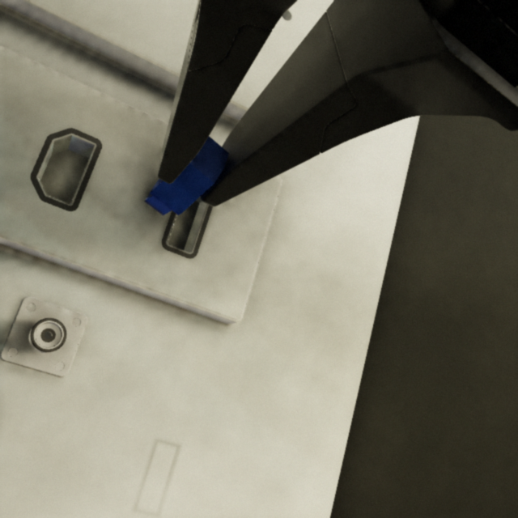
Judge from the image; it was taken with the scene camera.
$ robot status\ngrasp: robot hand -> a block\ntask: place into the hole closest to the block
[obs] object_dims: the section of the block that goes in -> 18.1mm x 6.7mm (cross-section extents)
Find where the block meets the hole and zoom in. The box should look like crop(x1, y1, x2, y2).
crop(90, 80, 280, 270)
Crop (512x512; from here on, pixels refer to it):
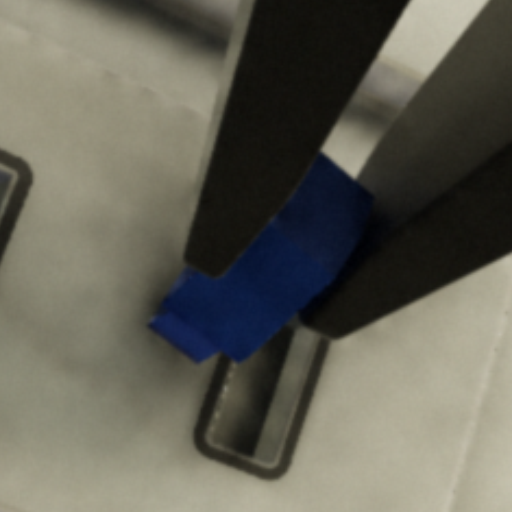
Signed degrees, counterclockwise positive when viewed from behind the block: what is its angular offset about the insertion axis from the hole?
-14
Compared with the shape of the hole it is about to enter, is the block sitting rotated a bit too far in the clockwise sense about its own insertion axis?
Yes
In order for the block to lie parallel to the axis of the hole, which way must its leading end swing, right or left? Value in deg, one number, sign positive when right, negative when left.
8
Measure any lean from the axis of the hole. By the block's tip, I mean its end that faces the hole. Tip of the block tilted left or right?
Left
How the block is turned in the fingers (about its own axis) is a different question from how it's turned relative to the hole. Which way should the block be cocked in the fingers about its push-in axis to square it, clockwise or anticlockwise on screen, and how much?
anticlockwise, 12°
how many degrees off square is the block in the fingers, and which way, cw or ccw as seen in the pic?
12° cw
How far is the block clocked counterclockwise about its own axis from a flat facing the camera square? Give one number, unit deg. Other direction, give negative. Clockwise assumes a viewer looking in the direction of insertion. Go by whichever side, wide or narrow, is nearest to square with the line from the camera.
19
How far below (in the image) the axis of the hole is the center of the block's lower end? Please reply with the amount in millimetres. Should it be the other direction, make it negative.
-9
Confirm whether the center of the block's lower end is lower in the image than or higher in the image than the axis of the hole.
Higher
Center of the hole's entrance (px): (268, 371)
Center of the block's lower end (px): (215, 280)
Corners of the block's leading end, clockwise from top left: (232, 199), (280, 238), (197, 364), (146, 325)
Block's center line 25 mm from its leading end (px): (318, 210)
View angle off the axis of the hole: 21 deg
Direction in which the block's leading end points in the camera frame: [-0.52, 0.15, 0.84]
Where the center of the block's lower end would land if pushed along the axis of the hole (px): (208, 288)
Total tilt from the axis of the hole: 8 deg
